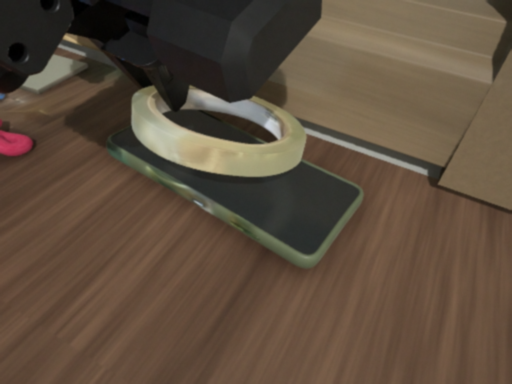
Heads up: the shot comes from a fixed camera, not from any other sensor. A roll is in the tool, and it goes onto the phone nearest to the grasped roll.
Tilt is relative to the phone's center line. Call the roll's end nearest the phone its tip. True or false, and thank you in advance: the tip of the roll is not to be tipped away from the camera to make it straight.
False
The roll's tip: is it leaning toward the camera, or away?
toward
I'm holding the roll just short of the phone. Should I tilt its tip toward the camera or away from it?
Away from the camera.
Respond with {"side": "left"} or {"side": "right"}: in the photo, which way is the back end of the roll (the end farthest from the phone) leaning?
{"side": "right"}
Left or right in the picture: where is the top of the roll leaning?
Right
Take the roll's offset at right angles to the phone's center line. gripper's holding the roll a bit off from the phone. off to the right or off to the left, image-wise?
to the left
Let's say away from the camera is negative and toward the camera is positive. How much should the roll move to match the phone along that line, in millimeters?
-4 mm
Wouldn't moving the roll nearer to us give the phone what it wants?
No
